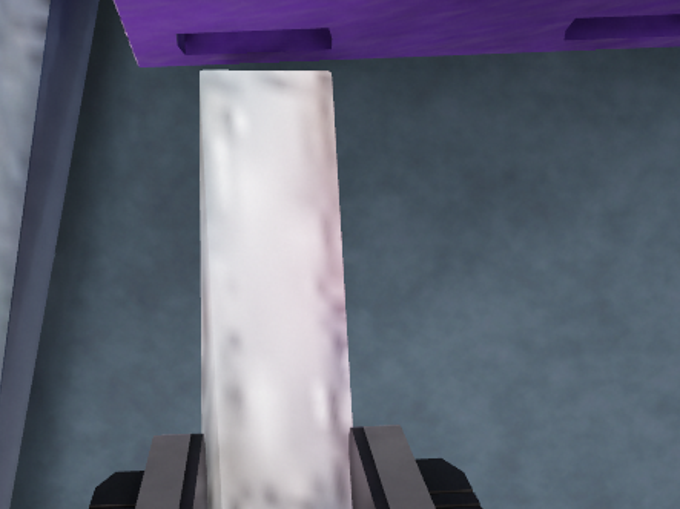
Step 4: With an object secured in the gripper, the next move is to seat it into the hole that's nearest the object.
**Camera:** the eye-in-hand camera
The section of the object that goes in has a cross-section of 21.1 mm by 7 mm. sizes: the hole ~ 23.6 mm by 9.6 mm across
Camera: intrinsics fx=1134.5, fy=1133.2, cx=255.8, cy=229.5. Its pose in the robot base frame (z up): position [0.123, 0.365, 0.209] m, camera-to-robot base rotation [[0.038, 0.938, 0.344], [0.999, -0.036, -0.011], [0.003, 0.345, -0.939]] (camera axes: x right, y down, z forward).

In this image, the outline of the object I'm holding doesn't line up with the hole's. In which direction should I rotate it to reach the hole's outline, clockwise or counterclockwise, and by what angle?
Counterclockwise, 9°.
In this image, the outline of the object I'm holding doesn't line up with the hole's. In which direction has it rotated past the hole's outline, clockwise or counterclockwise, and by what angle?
Clockwise, 9°.
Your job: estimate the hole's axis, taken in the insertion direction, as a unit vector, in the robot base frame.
[-0.86, 0.00, -0.51]
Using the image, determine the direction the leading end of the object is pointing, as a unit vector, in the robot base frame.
[-0.85, 0.00, -0.53]
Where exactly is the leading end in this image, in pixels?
(264, 77)
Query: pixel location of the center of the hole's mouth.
(255, 41)
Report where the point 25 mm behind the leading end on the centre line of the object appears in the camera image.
(270, 241)
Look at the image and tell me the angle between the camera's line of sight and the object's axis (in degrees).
71
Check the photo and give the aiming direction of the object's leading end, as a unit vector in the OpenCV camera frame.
[-0.03, -0.98, 0.20]
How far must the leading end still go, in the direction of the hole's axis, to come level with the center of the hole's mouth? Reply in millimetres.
6.0 mm
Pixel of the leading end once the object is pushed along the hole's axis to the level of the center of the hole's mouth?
(263, 39)
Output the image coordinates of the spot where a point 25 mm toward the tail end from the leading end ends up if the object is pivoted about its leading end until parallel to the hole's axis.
(270, 241)
